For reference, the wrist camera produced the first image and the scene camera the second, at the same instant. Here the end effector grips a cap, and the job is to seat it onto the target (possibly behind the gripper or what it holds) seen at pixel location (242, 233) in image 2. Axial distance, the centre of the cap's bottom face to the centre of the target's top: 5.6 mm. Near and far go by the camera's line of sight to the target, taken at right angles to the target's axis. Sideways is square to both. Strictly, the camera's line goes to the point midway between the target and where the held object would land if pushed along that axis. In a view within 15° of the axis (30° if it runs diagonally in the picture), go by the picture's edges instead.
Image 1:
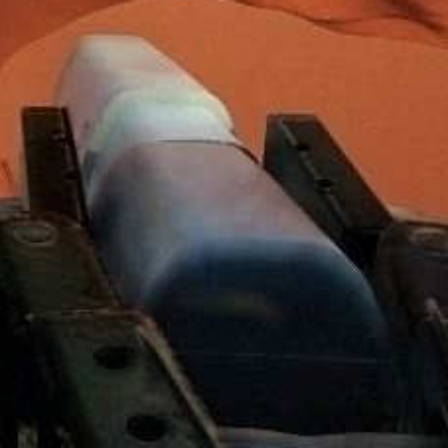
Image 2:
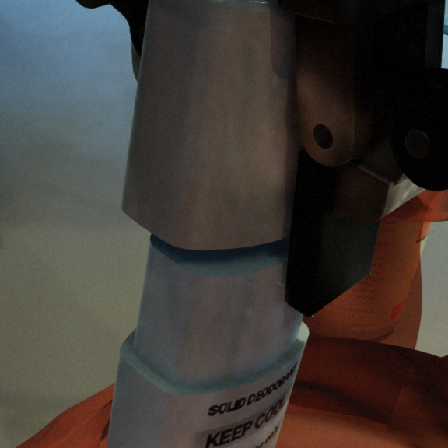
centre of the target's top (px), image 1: (192, 271)
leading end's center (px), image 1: (176, 294)
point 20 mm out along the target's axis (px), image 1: (222, 325)
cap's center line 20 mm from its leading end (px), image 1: (206, 354)
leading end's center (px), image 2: (230, 203)
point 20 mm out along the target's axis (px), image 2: (261, 143)
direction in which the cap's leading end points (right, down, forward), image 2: [-0.23, 0.82, 0.52]
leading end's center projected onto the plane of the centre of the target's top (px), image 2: (225, 227)
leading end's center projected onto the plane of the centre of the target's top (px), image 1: (169, 280)
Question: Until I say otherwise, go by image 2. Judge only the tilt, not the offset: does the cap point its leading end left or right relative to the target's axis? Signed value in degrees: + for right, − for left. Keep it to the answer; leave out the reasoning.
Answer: 0
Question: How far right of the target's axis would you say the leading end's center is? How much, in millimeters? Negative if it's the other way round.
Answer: -3
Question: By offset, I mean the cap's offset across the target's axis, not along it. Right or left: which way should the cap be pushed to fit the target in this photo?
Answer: It should be pushed to the right.
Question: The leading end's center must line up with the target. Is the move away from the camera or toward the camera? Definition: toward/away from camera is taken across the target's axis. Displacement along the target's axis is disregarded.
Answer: toward
